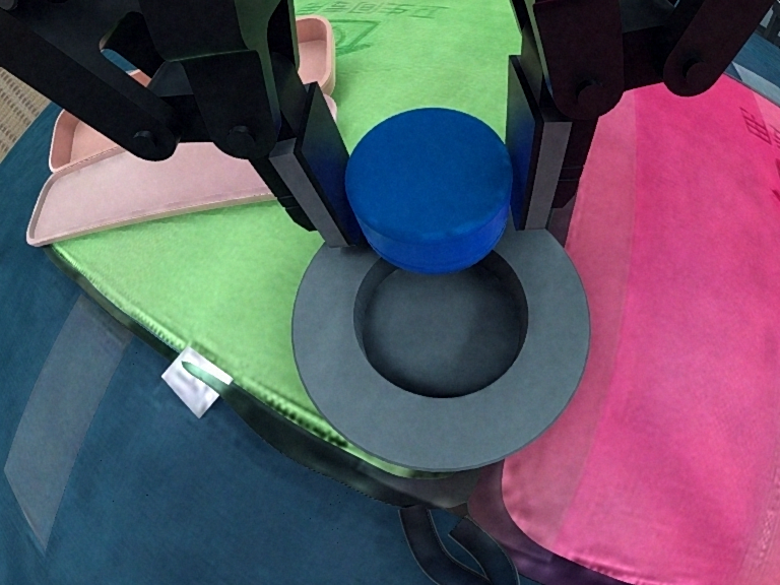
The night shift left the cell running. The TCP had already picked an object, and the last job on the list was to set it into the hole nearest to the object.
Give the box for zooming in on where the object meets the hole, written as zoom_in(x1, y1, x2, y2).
zoom_in(170, 20, 600, 450)
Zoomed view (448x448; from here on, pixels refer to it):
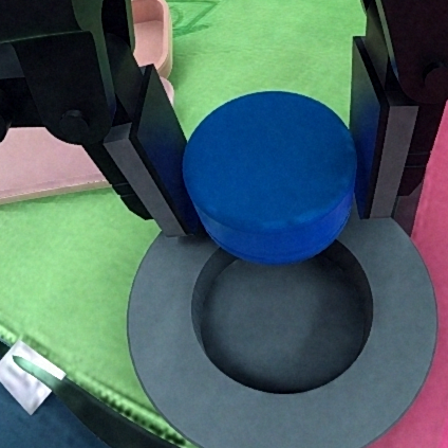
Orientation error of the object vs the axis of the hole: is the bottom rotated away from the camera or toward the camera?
Away
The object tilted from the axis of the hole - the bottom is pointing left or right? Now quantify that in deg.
Right, 3°
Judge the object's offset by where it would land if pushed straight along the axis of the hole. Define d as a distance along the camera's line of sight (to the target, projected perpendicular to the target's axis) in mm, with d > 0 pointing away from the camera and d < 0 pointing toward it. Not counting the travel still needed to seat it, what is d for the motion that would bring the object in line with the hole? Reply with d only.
-28.6
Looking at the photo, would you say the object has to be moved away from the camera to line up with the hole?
No
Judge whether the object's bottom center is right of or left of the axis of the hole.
Left
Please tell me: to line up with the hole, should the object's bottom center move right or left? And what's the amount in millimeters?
Right, 1.5 mm
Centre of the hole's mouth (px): [282, 301]
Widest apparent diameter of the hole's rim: 182 px
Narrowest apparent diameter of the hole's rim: 169 px
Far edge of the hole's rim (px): [281, 223]
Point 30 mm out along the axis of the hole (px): [283, 231]
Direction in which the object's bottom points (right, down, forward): [0.18, 0.30, 0.94]
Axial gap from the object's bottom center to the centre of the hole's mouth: 3.5 mm
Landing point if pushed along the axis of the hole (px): [275, 201]
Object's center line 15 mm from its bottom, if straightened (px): [272, 154]
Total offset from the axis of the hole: 28.7 mm
